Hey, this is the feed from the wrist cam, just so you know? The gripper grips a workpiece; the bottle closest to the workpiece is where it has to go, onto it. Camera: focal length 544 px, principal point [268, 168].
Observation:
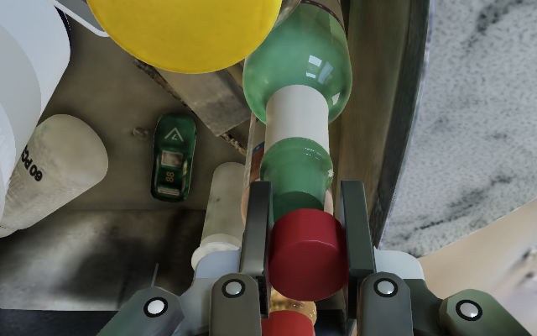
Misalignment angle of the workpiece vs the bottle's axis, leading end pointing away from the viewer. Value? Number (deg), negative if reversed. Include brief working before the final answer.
Leading end at [307, 238]
10 mm back along its center line: [307, 261]
If it were straight, that would be at [307, 263]
The difference has a component of 2.2 px toward the viewer
At about 2.35 px/mm, that's 2.2 / 2.35 = 0.9 mm
Its rear end leans asin(0.9 / 10) = 5° that way, so its leading end points away from the viewer
Answer: 5
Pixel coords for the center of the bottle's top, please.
[296, 211]
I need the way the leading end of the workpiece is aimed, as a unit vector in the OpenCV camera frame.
[0.04, -0.55, 0.84]
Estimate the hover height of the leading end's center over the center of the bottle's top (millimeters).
12.4
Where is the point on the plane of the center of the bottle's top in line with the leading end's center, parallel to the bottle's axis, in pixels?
[306, 210]
